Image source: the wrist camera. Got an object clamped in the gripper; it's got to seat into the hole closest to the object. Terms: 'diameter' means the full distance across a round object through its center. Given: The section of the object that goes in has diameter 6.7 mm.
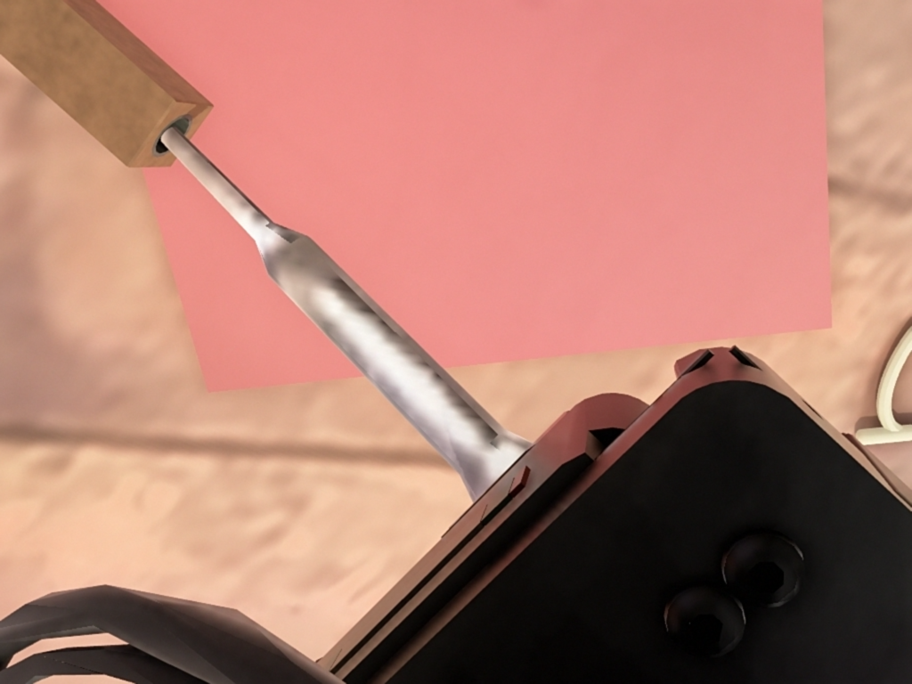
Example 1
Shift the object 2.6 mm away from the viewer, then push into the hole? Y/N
No. Tilt the object's back end 3.6° toward the top of the picture and 7.0° away from the viewer, pivoting on its leading end. Then make that move, and guide it straight in.
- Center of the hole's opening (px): (172, 135)
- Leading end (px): (169, 134)
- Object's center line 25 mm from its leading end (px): (254, 221)
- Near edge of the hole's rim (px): (165, 129)
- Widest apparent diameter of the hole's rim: 45 px
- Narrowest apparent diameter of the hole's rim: 18 px
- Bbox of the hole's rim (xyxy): [155, 117, 188, 153]
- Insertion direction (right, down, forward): [-0.75, -0.66, 0.01]
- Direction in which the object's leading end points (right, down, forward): [-0.70, -0.70, 0.13]
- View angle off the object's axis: 61.9°
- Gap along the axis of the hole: 0.4 mm
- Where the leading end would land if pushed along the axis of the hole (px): (167, 133)
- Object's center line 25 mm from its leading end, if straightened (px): (263, 218)
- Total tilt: 7.8°
